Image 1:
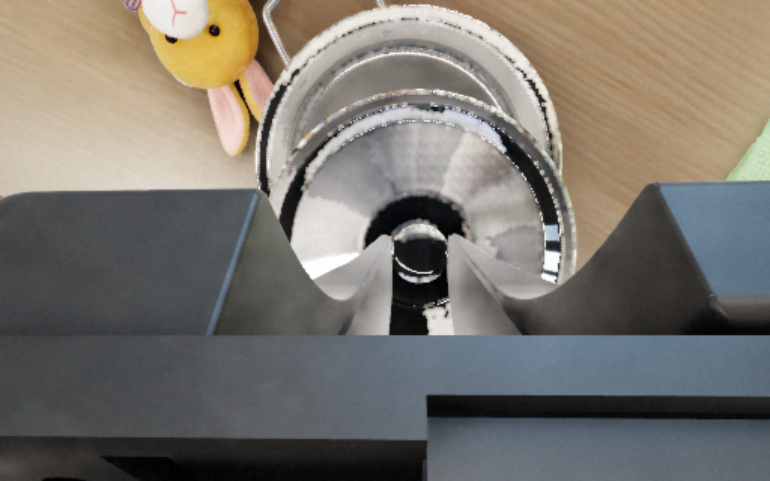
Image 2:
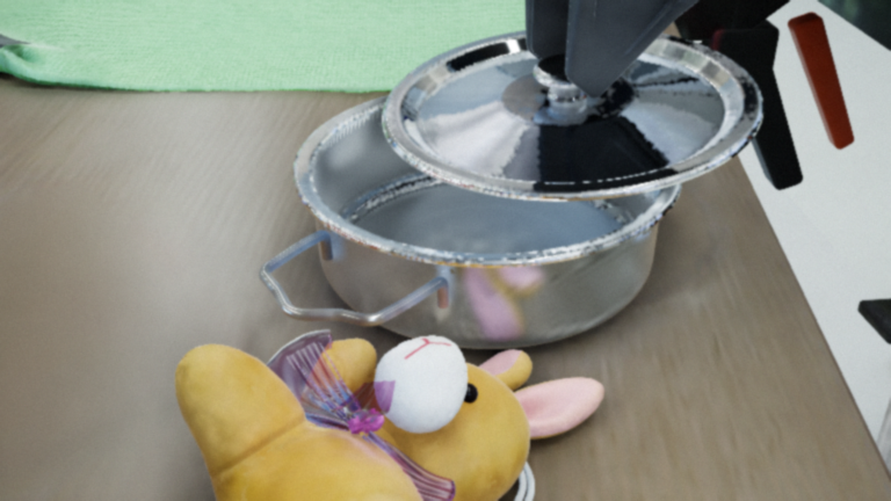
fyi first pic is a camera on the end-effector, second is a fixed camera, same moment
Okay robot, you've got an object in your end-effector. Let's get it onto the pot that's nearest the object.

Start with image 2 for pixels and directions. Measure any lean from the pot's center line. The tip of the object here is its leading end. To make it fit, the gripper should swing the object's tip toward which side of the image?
Left

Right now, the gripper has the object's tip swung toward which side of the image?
Right

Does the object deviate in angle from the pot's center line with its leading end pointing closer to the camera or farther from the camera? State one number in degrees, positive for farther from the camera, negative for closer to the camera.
+2.6

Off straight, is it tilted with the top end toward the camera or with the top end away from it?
Top toward

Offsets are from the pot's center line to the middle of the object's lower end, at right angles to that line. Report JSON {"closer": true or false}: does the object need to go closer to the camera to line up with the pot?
{"closer": true}

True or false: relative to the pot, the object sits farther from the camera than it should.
True
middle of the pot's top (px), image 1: (408, 167)
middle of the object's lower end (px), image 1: (417, 249)
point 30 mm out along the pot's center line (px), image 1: (412, 172)
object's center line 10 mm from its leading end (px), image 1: (419, 253)
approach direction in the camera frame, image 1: [0.01, -0.18, 0.98]
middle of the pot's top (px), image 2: (486, 156)
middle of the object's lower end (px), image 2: (567, 108)
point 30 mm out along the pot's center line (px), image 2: (488, 44)
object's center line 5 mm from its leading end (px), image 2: (567, 91)
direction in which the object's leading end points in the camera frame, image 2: [0.09, 0.82, 0.57]
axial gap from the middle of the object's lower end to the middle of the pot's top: 7.2 mm
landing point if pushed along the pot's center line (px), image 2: (566, 133)
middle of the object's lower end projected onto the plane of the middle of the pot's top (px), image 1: (416, 245)

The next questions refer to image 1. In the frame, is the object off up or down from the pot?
down

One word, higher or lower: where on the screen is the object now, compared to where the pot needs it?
lower
